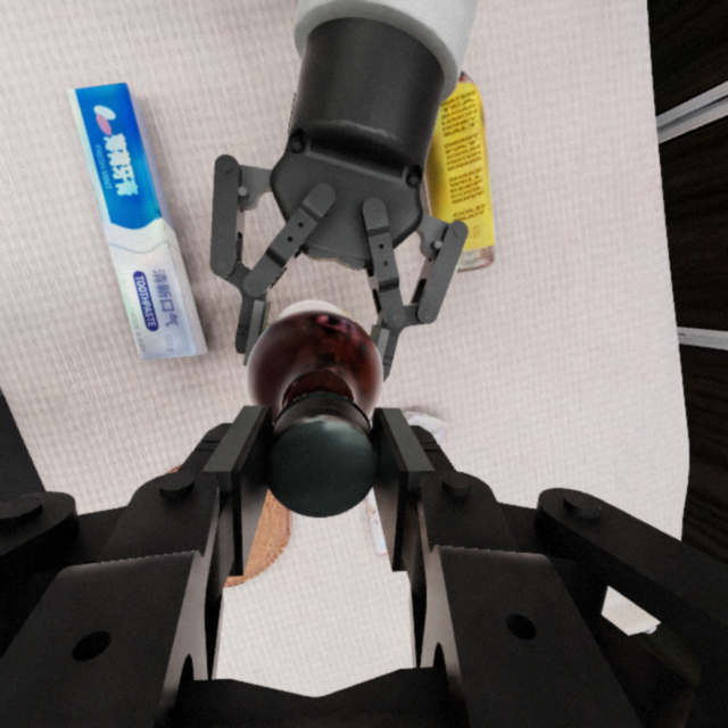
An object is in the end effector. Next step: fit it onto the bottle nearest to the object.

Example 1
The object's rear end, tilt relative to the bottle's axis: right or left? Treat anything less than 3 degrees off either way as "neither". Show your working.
Leading end at (322, 438)
10 mm back along its center line: (322, 456)
If it were straight, that would be at (323, 452)
The difference has a component of 1.1 px left
At about 3.74 px/mm, that's 1.1 / 3.74 = 0.3 mm
Its rear end leans asin(0.3 / 10) = 2° that way, so its leading end points right
Answer: neither
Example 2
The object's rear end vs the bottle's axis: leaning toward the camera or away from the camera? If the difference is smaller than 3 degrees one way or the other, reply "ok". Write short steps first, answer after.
If it were straight, the object would be seen about 21° from end-on
It's seen about 27° from end-on
Its rear end leans 27 - 21 = 6° away from the camera, so its leading end points toward the camera
Answer: away
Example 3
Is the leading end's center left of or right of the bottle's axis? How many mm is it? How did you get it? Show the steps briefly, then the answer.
Leading end at (322, 438), bottle at (319, 417)
Gap along the axis ≈ 9.1 mm
Pushed straight on, it lands at (321, 428)
Its miss has a component of 1.2 px right
Scale that way ≈ 3.18 px/mm
Offset = 1.2 / 3.18 = 0.4 mm
Answer: right, 0.4 mm
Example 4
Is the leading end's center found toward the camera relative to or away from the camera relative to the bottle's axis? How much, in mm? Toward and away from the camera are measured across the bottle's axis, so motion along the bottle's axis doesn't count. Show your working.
Leading end at (322, 438), bottle at (319, 417)
Gap along the axis ≈ 9.1 mm
Pushed straight on, it lands at (321, 428)
Its miss has a component of 10.7 px away from the camera
Scale that way ≈ 3.01 px/mm
Offset = 10.7 / 3.01 = 3.6 mm
Answer: away, 3.6 mm
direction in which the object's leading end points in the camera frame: [-0.10, -0.28, 0.96]
